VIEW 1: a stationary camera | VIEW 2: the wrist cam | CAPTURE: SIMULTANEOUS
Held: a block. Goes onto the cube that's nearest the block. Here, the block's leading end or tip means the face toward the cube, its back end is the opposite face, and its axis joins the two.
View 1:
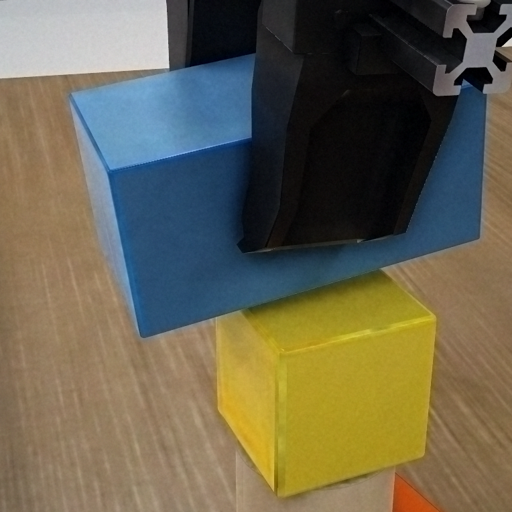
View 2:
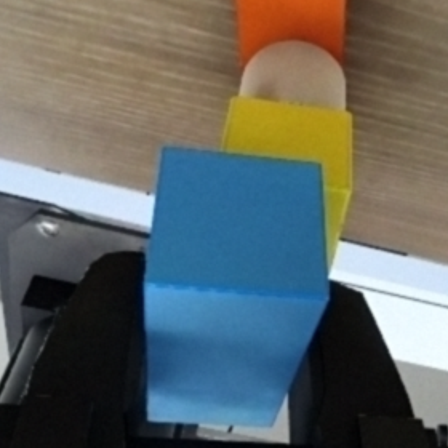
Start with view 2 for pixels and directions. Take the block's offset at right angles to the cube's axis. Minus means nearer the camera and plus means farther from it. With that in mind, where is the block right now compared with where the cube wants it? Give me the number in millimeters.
+2.4 mm
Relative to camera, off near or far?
Far
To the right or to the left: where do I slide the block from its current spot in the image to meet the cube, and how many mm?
To the right, 10.0 mm
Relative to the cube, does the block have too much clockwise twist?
Yes.
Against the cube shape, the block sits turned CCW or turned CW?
CW
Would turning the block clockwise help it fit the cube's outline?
No.
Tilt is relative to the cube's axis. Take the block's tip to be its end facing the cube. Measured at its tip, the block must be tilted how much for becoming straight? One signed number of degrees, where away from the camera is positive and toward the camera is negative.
+8°
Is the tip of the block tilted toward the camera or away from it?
toward
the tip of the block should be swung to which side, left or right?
right
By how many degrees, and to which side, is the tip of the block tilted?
6° to the left
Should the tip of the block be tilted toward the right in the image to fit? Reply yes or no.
yes
